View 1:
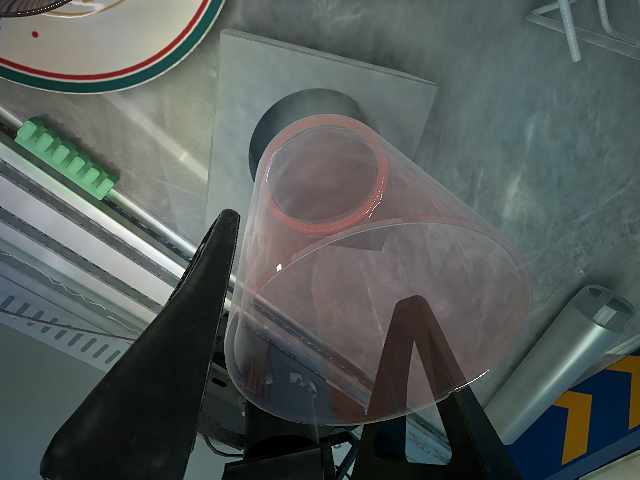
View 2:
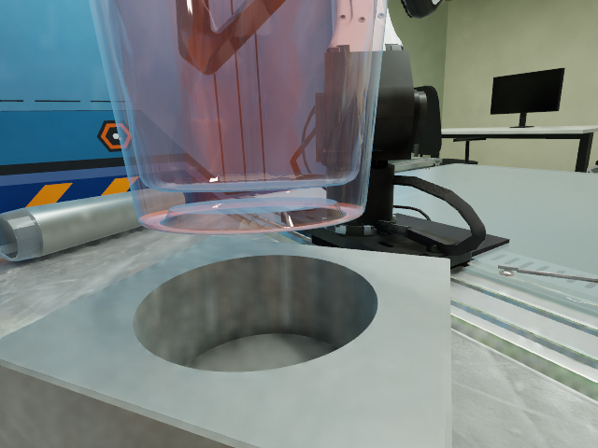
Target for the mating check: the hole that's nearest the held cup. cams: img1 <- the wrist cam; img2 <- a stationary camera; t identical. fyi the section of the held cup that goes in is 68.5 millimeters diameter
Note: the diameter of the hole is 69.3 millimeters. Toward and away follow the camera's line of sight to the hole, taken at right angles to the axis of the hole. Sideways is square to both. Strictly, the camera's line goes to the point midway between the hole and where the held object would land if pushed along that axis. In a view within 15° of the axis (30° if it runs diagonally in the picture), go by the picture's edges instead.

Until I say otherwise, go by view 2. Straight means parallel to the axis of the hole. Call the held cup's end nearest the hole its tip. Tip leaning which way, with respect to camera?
Toward the camera.
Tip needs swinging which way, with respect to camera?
Away from the camera.
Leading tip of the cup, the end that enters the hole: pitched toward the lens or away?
Toward the lens
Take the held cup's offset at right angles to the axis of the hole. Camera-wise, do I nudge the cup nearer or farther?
nearer
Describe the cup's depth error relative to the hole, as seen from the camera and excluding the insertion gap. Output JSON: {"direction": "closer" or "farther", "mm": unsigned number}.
{"direction": "farther", "mm": 0.9}
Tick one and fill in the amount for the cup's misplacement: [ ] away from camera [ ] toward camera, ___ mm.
Away from camera, 0.9 mm
